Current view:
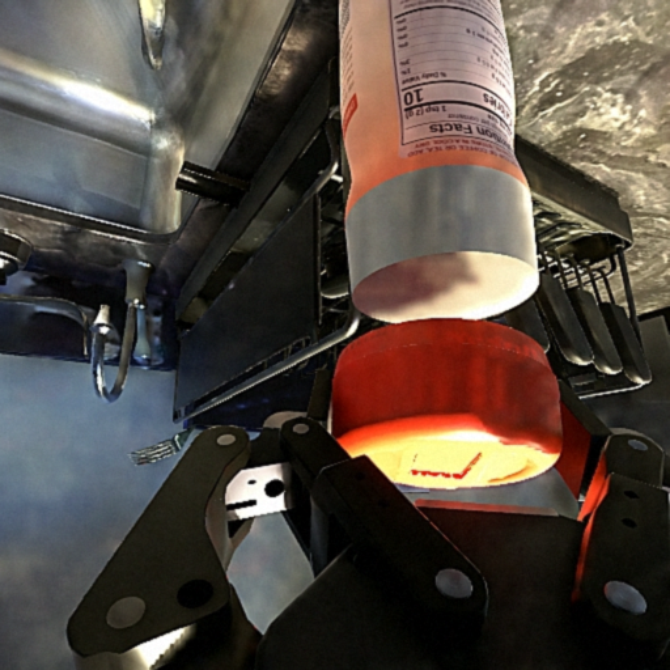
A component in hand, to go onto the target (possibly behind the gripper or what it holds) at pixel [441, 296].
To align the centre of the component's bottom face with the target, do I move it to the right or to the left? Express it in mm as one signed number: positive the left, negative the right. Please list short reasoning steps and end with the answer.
Leading end at (436, 371), target at (441, 296)
Gap along the axis ≈ 27.6 mm
Pushed straight on, it lands at (430, 299)
Its miss has a component of 10.7 px to the left
Scale that way ≈ 2.74 px/mm
Offset = 10.7 / 2.74 = 3.9 mm
Final answer: -3.9
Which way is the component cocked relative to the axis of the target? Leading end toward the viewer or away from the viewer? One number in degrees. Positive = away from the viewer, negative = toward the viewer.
+13
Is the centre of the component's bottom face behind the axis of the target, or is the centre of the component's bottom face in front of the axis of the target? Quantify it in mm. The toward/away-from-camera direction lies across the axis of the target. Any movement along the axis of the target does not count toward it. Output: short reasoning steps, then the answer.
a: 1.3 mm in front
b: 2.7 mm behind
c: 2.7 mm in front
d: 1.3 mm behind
Leading end at (436, 371), target at (441, 296)
Gap along the axis ≈ 27.6 mm
Pushed straight on, it lands at (430, 299)
Its miss has a component of 2.8 px away from the viewer
Scale that way ≈ 1.02 px/mm
Offset = 2.8 / 1.02 = 2.7 mm
Final answer: b
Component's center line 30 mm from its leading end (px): (440, 454)
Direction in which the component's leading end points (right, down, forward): [0.07, -0.86, 0.50]
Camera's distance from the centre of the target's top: 16.7 cm
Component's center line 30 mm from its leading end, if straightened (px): (443, 457)
